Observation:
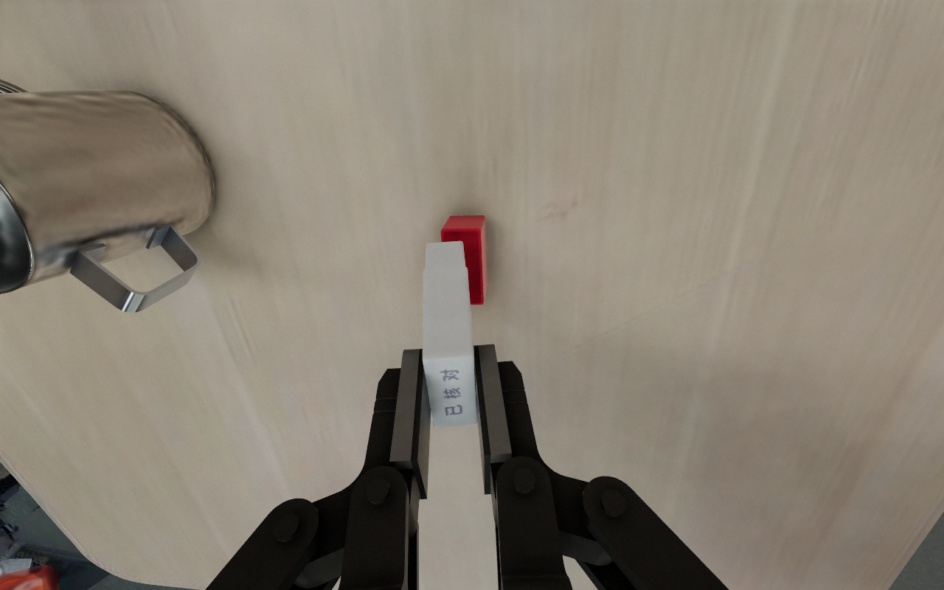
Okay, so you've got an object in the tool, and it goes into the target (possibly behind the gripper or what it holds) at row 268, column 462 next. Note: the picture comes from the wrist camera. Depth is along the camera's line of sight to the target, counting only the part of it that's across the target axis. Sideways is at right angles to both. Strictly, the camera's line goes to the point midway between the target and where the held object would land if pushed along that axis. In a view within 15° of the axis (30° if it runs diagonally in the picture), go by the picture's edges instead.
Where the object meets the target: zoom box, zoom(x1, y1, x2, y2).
zoom(330, 160, 590, 420)
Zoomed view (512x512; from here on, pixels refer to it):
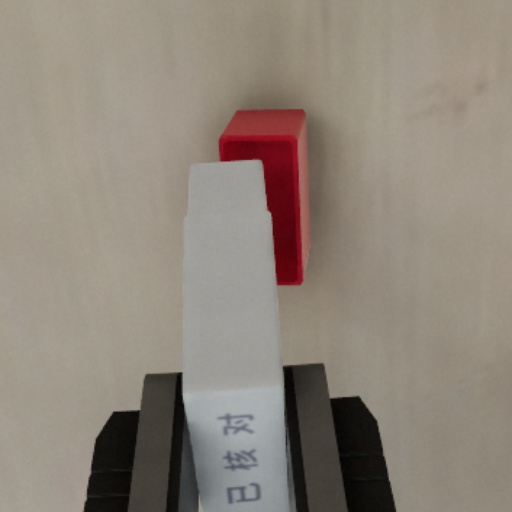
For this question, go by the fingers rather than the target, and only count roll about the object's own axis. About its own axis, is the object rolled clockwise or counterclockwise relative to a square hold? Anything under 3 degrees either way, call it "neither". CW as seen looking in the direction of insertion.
neither
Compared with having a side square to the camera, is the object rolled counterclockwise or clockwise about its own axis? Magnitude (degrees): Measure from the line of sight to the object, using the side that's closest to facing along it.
counterclockwise, 3 degrees
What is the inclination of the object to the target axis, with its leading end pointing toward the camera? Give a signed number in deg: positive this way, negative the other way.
7
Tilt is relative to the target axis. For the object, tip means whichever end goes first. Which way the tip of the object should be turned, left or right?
It should be turned to the right.
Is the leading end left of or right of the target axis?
left
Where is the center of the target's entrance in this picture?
(262, 214)
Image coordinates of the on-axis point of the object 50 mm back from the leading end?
(238, 404)
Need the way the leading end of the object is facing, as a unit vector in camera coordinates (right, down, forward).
[-0.07, -0.62, 0.78]
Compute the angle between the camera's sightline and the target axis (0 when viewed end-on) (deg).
25 degrees
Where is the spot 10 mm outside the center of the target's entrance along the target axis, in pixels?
(255, 232)
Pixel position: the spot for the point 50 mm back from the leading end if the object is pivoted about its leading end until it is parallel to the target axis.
(176, 358)
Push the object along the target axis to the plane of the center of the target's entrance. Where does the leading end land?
(239, 212)
